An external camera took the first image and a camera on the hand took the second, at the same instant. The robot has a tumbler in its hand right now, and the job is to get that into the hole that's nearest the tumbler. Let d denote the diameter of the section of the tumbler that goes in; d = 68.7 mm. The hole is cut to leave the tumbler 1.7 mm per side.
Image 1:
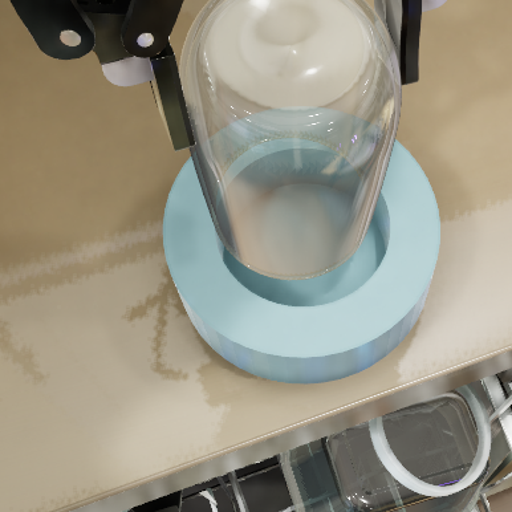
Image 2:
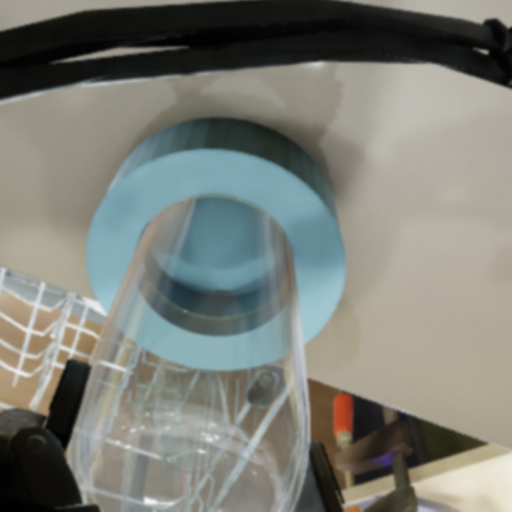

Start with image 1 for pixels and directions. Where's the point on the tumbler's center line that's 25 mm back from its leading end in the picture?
[292, 179]

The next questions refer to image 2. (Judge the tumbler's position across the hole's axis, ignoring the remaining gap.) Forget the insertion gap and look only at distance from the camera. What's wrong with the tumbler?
Too close to the camera.

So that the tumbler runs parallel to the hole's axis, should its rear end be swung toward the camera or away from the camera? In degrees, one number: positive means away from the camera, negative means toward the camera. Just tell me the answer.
-2.9

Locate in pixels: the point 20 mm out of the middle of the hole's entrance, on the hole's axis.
[209, 297]

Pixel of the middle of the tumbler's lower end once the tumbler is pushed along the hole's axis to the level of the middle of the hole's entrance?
[216, 255]

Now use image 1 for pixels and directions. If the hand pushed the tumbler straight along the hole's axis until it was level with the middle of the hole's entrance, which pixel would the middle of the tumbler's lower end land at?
[292, 210]

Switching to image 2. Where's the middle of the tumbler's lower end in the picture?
[215, 259]

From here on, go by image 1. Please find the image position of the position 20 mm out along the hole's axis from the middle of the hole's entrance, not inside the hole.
[302, 203]

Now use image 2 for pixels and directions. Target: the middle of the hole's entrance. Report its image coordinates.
[213, 270]

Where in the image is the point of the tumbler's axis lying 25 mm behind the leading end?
[210, 296]

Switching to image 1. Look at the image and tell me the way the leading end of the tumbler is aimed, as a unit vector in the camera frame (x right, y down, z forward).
[-0.12, 0.30, 0.95]

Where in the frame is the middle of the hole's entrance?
[303, 225]

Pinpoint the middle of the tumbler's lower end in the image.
[292, 206]

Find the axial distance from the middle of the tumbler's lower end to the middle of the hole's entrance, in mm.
4

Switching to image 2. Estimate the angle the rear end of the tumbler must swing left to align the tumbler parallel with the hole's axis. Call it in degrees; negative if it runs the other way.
0.5
